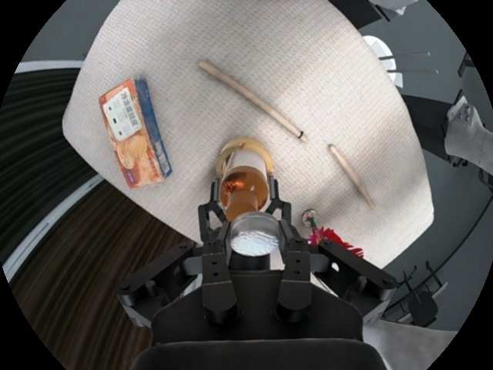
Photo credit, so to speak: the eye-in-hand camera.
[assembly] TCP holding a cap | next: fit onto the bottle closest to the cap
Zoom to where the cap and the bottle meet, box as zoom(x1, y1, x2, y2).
zoom(180, 140, 300, 260)
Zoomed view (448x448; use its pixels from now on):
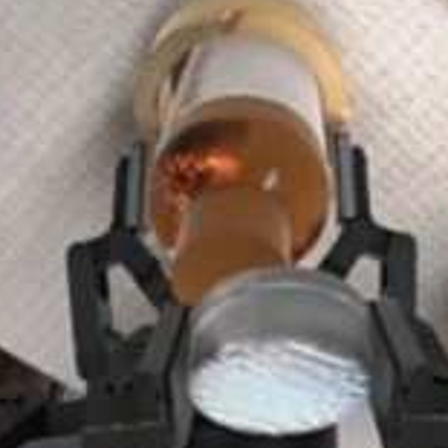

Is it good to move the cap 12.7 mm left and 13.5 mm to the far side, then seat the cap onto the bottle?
Not yet. Swing the cap's tail end 12° to the near side, pivoting on its leading end. Then make that move, and slide it straight on.
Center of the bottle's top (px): (230, 280)
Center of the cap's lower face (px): (280, 323)
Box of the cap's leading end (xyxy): [191, 265, 368, 371]
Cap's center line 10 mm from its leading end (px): (281, 359)
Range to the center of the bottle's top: 18.9 cm
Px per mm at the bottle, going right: 3.5
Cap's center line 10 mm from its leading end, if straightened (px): (281, 353)
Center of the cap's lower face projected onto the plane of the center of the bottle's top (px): (276, 241)
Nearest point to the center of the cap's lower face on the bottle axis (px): (226, 365)
